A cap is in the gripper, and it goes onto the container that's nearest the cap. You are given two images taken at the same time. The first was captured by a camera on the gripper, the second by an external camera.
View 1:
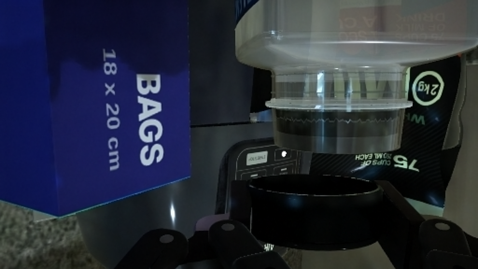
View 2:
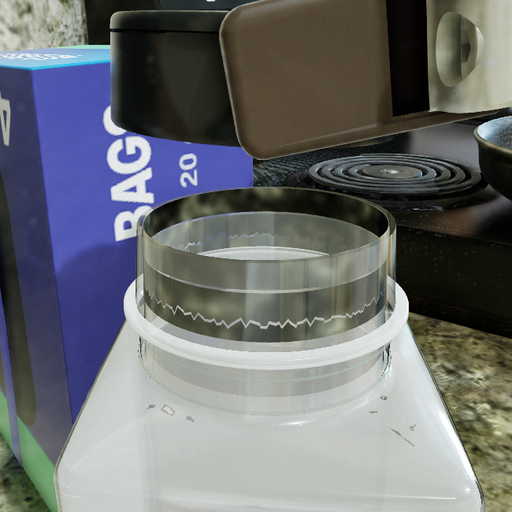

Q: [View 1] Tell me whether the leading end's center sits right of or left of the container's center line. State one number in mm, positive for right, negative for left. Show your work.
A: Leading end at (311, 183), container at (335, 144)
Gap along the axis ≈ 16.3 mm
Pushed straight on, it lands at (311, 143)
Its miss has a component of 23.1 px left
Scale that way ≈ 2.54 px/mm
Offset = 23.1 / 2.54 = 9.1 mm
Answer: -9.1
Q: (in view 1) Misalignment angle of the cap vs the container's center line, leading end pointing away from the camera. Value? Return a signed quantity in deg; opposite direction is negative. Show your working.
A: Leading end at (311, 183)
10 mm back along its center line: (311, 207)
If it were straight, that would be at (311, 206)
The difference has a component of 0.6 px towards the camera
At about 0.72 px/mm, that's 0.6 / 0.72 = 0.8 mm
Its tail end leans asin(0.8 / 10) = 5° that way, so its leading end points away from the camera
Answer: 5
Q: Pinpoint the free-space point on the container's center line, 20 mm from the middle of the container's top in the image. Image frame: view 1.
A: (334, 192)
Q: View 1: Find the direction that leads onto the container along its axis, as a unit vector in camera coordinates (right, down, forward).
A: [-0.01, -0.99, -0.12]
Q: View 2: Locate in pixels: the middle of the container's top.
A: (262, 217)
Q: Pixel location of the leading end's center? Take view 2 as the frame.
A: (250, 124)
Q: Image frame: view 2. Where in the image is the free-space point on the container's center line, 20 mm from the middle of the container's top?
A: (263, 110)
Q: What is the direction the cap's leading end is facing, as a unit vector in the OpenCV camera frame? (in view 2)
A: [-0.03, 0.93, 0.38]
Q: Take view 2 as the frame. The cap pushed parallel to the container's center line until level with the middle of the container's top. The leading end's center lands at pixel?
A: (250, 205)
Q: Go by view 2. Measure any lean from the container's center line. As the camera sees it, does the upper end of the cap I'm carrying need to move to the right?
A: No
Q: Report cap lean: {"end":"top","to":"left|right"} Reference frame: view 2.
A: {"end":"top","to":"right"}
